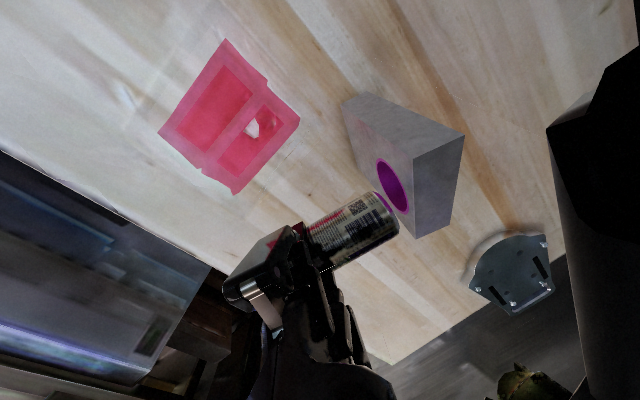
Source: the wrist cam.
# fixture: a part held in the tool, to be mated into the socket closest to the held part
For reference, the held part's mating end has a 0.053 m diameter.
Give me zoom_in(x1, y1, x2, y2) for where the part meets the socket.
zoom_in(220, 80, 480, 340)
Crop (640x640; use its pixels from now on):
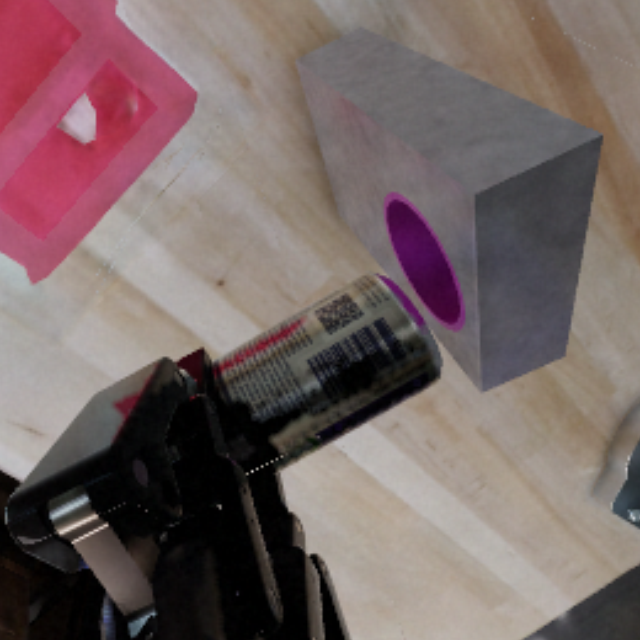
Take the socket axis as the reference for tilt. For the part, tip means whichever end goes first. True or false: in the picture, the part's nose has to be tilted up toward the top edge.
False
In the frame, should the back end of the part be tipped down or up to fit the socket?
up
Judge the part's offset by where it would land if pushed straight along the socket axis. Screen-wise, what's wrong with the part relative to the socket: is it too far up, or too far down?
It's too far down on the screen.
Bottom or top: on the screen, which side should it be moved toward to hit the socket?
top
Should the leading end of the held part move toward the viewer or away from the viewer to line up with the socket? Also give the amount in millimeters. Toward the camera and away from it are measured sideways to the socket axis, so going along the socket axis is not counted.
Unclear from this view: somewhere between 4.0 mm toward and 10.0 mm away. I'd look again from closer, or from another side.
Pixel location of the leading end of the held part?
[409, 321]
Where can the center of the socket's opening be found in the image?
[420, 262]
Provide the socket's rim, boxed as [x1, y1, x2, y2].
[387, 199, 459, 324]
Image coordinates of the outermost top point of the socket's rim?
[389, 203]
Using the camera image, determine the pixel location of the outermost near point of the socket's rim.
[440, 248]
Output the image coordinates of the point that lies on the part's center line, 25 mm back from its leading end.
[357, 351]
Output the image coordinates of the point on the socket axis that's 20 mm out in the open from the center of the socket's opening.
[376, 282]
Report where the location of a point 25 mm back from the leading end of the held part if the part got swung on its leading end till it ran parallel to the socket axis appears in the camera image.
[354, 346]
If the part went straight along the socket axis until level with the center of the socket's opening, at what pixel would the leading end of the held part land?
[443, 305]
